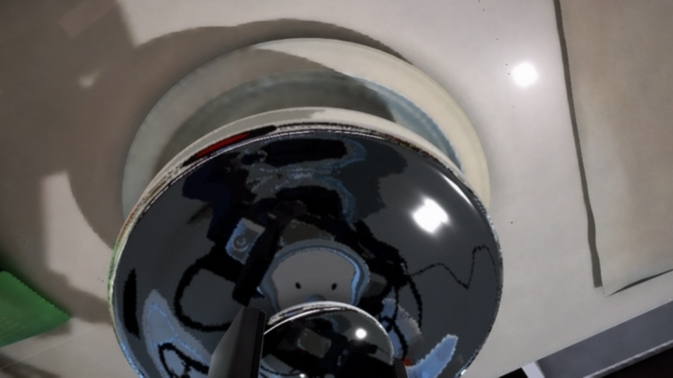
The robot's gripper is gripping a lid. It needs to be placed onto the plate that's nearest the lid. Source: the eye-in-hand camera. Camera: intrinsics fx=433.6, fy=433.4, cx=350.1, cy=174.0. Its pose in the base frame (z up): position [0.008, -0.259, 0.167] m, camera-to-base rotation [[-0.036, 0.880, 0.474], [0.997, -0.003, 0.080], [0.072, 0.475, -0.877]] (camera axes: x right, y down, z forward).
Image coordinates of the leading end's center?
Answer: (314, 282)
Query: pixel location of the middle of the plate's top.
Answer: (311, 228)
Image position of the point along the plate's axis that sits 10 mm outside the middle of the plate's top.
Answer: (311, 243)
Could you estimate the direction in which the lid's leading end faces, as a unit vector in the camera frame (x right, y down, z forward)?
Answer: [-0.11, -0.38, 0.92]
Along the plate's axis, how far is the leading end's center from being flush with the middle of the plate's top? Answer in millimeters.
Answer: 30.2 mm
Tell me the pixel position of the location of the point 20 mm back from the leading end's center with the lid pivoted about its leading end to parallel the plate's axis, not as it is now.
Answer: (314, 326)
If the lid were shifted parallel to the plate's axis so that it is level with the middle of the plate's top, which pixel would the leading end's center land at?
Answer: (314, 233)
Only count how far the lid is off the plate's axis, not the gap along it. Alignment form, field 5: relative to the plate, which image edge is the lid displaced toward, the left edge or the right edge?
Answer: Right edge
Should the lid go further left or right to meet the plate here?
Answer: left
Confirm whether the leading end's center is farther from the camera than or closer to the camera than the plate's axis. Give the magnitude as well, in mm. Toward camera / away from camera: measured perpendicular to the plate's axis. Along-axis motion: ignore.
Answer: 2.4 mm farther
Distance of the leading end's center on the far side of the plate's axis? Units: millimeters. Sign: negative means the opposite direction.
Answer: 2.4
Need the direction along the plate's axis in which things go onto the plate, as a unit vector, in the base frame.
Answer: [0.00, 0.00, -1.00]
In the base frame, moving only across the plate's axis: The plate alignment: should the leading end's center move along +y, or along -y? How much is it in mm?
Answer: 1.2 mm -y
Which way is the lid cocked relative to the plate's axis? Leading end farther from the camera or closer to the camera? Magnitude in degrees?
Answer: 6° farther
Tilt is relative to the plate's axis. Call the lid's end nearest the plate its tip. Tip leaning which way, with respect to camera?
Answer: Away from the camera.
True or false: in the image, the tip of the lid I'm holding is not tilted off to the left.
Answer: False
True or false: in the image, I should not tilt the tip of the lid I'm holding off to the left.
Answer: True
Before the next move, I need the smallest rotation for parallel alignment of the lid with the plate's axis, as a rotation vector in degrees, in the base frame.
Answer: [2, 6, 0]
